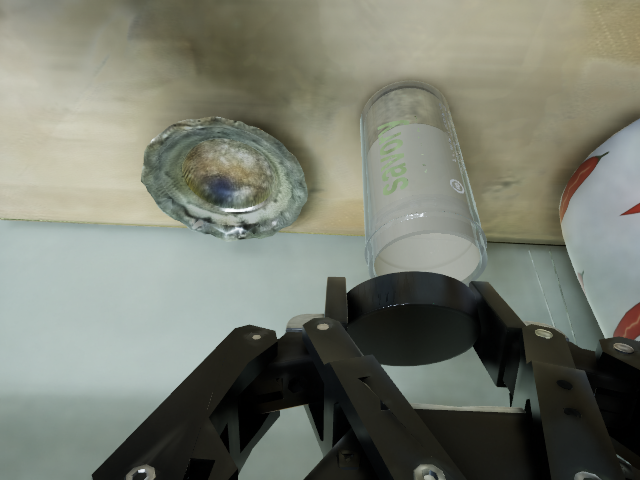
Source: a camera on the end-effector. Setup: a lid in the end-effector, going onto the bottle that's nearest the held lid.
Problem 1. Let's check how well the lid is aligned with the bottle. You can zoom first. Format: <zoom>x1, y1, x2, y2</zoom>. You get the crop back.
<zoom>230, 170, 540, 480</zoom>
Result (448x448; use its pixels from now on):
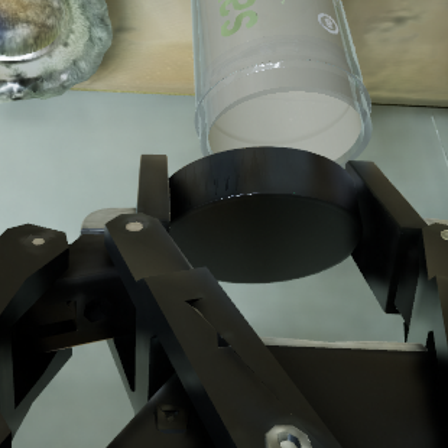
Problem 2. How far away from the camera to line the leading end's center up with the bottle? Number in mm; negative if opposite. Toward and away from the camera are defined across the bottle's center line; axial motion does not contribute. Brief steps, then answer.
Leading end at [254, 200], bottle at [284, 141]
Gap along the axis ≈ 15.4 mm
Pushed straight on, it lands at [249, 152]
Its miss has a component of 7.4 px farther from the camera
Scale that way ≈ 2.08 px/mm
Offset = 7.4 / 2.08 = 3.6 mm
Final answer: -3.6
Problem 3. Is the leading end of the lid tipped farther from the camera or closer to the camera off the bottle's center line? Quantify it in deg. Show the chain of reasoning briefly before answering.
If it were straight, the lid would be seen about 60° from end-on
It's seen about 61° from end-on
Its rear end leans 61 - 60 = 1° farther from the camera, so its leading end points closer to the camera
Final answer: closer, 1°
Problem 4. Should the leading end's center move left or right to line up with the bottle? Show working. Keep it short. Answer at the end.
Leading end at [254, 200], bottle at [284, 141]
Gap along the axis ≈ 15.4 mm
Pushed straight on, it lands at [249, 152]
Its miss has a component of 36.3 px left
Scale that way ≈ 3.71 px/mm
Offset = 36.3 / 3.71 = 9.8 mm
Final answer: right
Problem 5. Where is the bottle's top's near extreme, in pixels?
[279, 86]
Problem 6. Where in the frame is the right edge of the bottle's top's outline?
[373, 131]
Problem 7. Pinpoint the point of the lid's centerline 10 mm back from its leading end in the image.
[258, 235]
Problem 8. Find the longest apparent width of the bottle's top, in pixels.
175 px
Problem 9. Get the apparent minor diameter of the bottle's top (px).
98 px
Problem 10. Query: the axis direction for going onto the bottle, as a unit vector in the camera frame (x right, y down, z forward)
[0.03, -0.77, 0.64]
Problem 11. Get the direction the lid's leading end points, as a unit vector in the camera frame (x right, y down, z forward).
[0.03, -0.78, 0.63]
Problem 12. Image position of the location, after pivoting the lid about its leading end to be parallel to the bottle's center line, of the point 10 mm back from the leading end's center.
[257, 235]
